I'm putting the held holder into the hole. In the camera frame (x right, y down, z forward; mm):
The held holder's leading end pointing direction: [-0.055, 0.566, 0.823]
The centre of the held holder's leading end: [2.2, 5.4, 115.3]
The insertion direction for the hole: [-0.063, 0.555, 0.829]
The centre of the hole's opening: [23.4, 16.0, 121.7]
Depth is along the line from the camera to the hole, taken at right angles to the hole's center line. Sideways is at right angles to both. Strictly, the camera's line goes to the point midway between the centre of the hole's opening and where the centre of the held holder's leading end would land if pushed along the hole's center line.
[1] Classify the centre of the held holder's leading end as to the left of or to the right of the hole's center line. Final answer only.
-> left

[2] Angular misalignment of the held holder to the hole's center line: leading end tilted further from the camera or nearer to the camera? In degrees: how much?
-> 1° nearer

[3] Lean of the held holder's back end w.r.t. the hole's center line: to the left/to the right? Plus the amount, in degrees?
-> 1° left
